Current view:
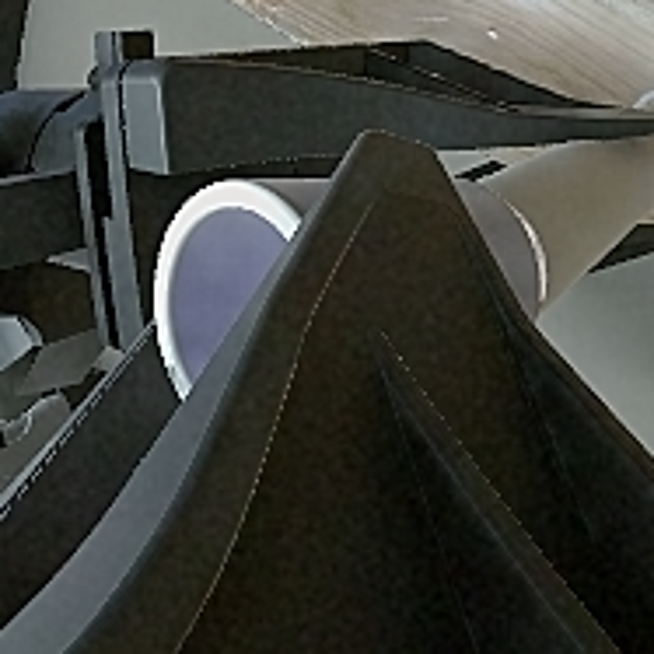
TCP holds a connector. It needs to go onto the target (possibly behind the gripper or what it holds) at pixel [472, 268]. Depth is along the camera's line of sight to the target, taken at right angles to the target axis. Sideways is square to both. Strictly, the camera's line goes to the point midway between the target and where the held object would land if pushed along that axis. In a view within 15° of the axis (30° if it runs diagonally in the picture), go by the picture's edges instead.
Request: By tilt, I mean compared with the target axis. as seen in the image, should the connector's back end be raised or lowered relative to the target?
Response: it should be lowered.

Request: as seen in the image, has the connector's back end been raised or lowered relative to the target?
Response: it's been raised.
